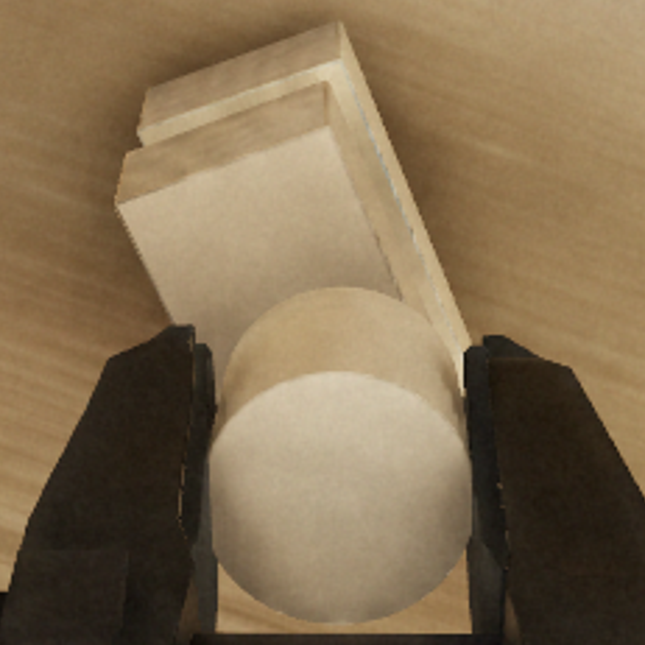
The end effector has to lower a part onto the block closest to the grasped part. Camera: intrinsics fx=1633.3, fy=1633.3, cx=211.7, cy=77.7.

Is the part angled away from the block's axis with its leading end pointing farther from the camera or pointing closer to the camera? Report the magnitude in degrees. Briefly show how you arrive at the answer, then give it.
Leading end at (340, 396)
30 mm back along its center line: (339, 495)
If it were straight, that would be at (344, 555)
The difference has a component of 54.7 px closer to the camera
At about 7.74 px/mm, that's 54.7 / 7.74 = 7.1 mm
Its tail end leans asin(7.1 / 30) = 14° that way, so its leading end points farther from the camera
=> farther, 14 degrees
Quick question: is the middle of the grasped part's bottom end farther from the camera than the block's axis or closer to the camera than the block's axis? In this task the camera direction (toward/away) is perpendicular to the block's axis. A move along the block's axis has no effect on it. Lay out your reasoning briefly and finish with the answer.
Leading end at (340, 396), block at (307, 356)
Gap along the axis ≈ 13.5 mm
Pushed straight on, it lands at (339, 338)
Its miss has a component of 17.9 px closer to the camera
Scale that way ≈ 6.56 px/mm
Offset = 17.9 / 6.56 = 2.7 mm
=> closer
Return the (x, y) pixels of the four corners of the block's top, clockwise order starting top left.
(110, 202), (330, 124), (491, 499), (286, 561)
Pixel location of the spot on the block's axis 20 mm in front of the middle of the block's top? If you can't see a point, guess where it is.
(306, 445)
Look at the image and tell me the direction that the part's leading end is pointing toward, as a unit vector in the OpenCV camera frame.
[0.08, -0.16, 0.98]
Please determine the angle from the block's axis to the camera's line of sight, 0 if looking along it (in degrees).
32 degrees
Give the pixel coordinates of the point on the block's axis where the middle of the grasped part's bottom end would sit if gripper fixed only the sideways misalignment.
(306, 414)
